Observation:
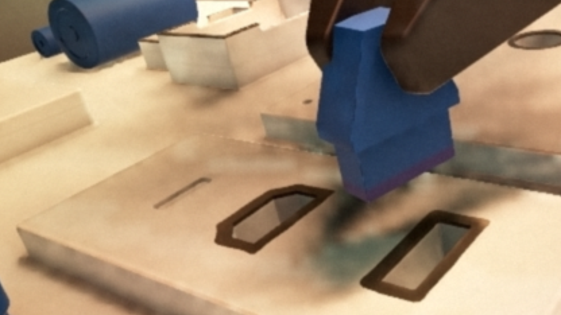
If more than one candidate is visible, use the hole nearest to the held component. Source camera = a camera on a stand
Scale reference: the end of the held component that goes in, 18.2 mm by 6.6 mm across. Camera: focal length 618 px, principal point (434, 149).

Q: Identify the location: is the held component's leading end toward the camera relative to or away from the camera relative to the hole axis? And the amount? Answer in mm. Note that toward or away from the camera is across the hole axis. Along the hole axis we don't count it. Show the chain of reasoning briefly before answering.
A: Lower end at (401, 172), hole at (427, 251)
Gap along the axis ≈ 14.7 mm
Pushed straight in, it lands at (414, 246)
Its miss has a component of 6.7 px away from the camera
Scale that way ≈ 3.32 px/mm
Offset = 6.7 / 3.32 = 2.0 mm
=> 2.0 mm away

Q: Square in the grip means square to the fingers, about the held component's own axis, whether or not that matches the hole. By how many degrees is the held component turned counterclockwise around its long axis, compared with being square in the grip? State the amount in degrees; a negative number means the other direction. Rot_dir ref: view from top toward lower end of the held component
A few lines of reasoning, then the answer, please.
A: Across its lower end, its midline runs from (356, 196) to (442, 150)
Square in the fingers, that would run from (370, 201) to (428, 147)
So it's rolled about 20° clockwise
=> -20

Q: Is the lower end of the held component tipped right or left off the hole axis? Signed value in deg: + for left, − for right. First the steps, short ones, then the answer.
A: Lower end at (401, 172)
20 mm back along its center line: (379, 56)
If it were straight, that would be at (381, 55)
The difference has a component of 2.1 px left
At about 6.72 px/mm, that's 2.1 / 6.72 = 0.3 mm
Its top leans asin(0.3 / 20) = 1° that way, so its lower end points right
=> -1

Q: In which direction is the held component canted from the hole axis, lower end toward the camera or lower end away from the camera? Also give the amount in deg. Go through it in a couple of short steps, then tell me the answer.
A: If it were straight, the held component would be seen about 63° from end-on
It's seen about 62° from end-on
Its top leans 63 - 62 = 1° toward the camera, so its lower end points away from the camera
=> 1° away

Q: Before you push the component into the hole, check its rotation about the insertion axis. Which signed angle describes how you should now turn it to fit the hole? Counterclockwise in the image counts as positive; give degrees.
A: +17°

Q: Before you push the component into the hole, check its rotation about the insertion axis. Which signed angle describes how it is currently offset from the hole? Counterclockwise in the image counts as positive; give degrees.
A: -17°

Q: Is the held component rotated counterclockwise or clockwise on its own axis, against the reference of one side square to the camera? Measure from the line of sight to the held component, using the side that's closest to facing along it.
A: counterclockwise
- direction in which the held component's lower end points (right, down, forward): [0.14, 0.89, 0.44]
